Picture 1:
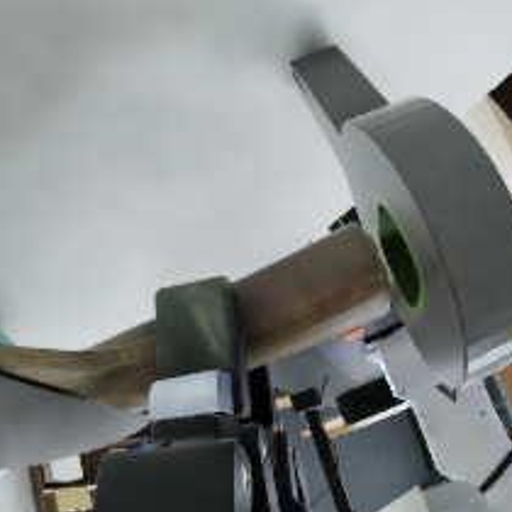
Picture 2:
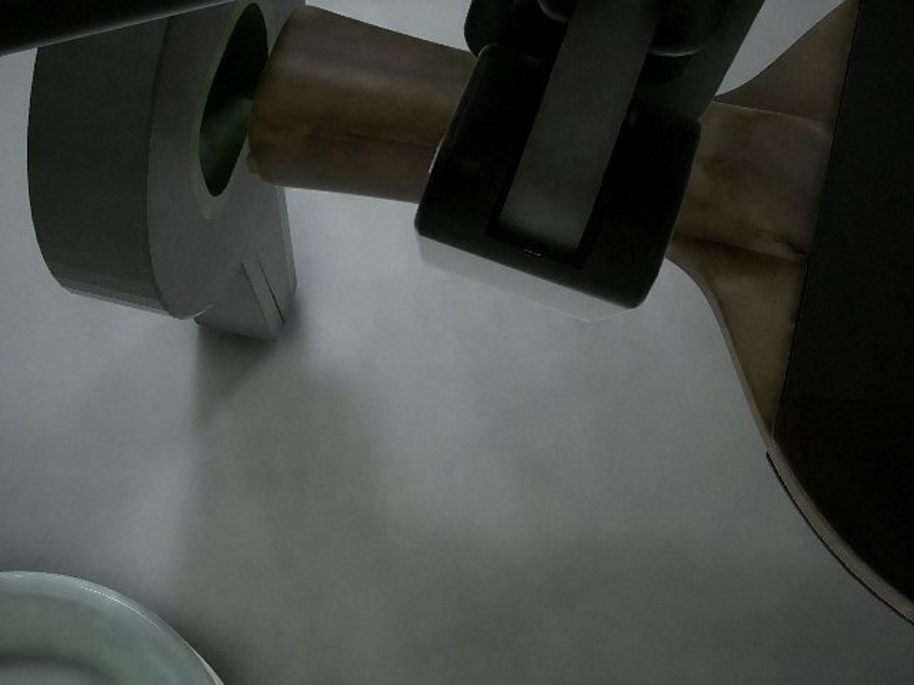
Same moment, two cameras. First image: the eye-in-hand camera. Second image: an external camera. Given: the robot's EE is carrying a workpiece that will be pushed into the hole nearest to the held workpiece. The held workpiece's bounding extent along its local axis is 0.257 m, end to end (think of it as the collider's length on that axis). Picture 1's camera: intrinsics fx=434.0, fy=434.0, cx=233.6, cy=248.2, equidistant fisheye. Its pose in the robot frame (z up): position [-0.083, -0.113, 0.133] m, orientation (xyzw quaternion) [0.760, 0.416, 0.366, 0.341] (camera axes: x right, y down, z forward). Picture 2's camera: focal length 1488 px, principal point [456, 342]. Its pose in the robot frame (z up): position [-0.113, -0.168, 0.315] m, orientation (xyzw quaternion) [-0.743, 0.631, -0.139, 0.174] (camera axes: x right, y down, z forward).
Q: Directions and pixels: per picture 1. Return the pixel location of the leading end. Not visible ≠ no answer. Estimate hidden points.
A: [375, 267]
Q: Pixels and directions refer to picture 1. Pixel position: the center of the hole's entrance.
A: [397, 258]
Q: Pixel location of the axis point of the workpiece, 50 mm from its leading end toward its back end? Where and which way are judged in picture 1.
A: [225, 334]
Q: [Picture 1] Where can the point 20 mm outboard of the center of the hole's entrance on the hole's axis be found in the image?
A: [334, 285]
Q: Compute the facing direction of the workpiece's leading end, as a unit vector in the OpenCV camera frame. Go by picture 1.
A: [0.91, -0.41, -0.10]
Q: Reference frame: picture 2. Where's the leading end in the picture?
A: [277, 92]
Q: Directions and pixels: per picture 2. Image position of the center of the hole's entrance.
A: [235, 100]
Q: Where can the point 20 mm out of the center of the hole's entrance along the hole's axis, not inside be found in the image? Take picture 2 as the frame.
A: [338, 122]
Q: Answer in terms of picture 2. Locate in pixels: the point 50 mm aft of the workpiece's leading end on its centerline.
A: [537, 145]
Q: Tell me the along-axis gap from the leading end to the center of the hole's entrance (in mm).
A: 6.3 mm
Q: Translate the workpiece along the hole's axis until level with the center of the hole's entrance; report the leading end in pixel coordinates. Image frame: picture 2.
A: [245, 85]
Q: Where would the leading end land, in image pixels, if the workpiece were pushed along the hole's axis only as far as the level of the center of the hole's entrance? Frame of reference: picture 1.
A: [393, 259]
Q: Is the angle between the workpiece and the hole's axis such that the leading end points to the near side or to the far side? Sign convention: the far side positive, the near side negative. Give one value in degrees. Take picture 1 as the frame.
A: 1.4
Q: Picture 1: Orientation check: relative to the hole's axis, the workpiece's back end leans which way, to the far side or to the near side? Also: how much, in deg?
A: Near side, 1.4°
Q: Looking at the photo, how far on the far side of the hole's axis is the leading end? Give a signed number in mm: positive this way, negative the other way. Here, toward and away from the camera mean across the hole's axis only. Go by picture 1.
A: 5.3
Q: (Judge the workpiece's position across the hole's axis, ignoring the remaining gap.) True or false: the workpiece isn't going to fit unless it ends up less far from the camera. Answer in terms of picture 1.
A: True
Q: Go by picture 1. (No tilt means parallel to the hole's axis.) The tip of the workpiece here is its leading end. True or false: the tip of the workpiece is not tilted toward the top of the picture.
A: False
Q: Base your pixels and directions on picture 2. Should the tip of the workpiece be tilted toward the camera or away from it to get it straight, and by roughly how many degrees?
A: Toward the camera, 2.2°
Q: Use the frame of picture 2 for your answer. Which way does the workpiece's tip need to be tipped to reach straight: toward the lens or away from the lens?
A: Toward the lens, by 2.2°.
